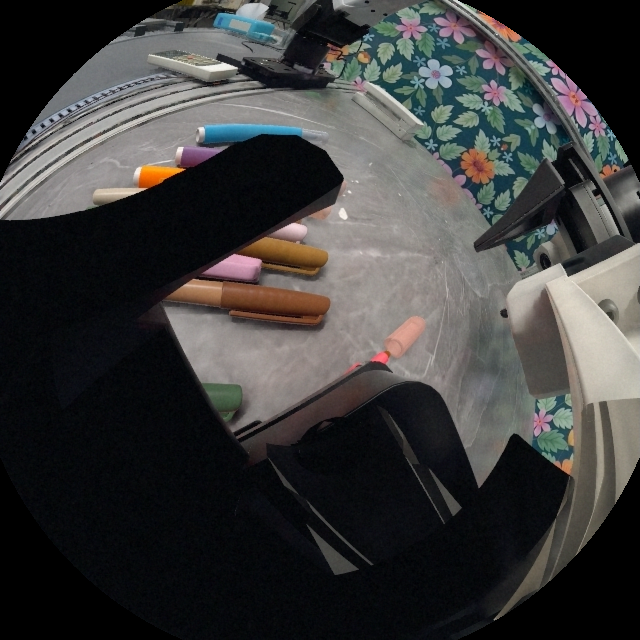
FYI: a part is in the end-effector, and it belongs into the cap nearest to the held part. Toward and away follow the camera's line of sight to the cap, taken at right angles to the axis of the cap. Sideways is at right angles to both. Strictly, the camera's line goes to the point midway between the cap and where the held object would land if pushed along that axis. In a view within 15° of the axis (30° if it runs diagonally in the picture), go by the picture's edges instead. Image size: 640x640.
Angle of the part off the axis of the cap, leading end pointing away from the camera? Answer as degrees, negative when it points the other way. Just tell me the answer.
+4
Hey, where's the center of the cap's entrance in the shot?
(393, 347)
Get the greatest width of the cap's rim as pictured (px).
16 px
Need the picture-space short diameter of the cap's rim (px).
11 px
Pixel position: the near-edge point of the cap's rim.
(398, 343)
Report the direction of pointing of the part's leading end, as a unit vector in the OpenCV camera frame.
[0.68, -0.39, 0.62]
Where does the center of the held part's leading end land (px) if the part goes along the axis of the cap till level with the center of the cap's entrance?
(395, 346)
